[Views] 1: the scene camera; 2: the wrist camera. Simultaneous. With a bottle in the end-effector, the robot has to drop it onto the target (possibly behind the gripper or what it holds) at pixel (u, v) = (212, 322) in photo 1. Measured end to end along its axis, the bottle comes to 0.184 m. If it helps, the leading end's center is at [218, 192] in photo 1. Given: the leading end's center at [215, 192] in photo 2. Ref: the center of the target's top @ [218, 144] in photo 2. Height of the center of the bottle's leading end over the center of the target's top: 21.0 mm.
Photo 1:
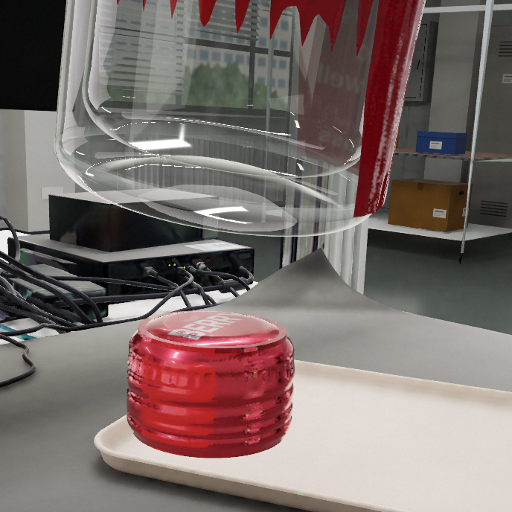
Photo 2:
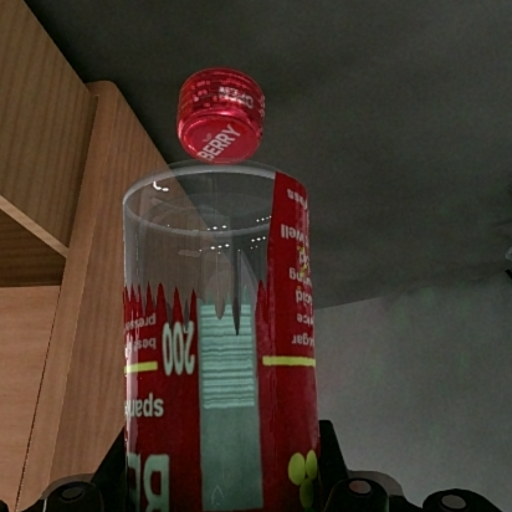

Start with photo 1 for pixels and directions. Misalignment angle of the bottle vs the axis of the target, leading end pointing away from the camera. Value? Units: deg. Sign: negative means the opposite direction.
8.8

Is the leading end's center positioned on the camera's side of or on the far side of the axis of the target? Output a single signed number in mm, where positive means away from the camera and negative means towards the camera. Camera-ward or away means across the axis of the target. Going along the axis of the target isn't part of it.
5.0

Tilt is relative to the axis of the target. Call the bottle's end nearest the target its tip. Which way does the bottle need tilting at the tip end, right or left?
Right

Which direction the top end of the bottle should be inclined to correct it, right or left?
It should be inclined to the left.
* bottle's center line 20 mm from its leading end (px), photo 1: [236, 67]
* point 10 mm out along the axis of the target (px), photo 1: [214, 263]
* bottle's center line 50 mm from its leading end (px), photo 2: [220, 361]
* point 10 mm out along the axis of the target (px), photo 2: [216, 170]
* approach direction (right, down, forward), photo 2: [0.06, -0.94, 0.34]
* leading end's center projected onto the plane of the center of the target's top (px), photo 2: [220, 134]
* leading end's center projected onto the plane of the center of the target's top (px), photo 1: [214, 315]
